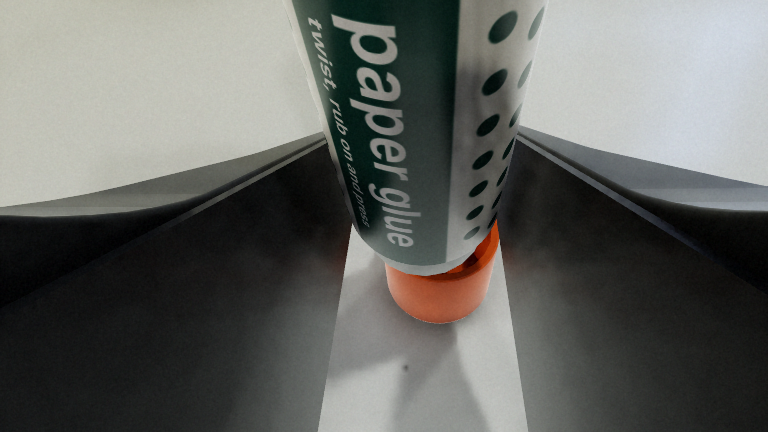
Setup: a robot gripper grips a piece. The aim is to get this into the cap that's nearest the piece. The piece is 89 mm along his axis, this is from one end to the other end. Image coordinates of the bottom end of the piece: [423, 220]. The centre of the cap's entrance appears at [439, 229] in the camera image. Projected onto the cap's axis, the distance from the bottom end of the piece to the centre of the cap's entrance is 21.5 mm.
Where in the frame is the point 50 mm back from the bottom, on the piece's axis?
[416, 29]

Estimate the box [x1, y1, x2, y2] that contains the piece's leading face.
[365, 169, 482, 275]

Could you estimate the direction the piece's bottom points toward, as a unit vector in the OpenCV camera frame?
[0.08, 0.45, 0.89]

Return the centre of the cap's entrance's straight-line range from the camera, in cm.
13.1 cm

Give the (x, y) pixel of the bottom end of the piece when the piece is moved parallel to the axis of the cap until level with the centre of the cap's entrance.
[423, 271]

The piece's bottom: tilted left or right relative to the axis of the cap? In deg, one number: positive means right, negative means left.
1

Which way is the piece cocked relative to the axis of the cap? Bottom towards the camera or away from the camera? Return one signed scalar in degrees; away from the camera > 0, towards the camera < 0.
8

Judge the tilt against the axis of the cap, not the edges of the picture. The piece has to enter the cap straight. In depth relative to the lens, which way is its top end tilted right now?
Toward the lens

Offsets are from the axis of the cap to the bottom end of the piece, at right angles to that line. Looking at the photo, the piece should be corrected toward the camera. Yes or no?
No
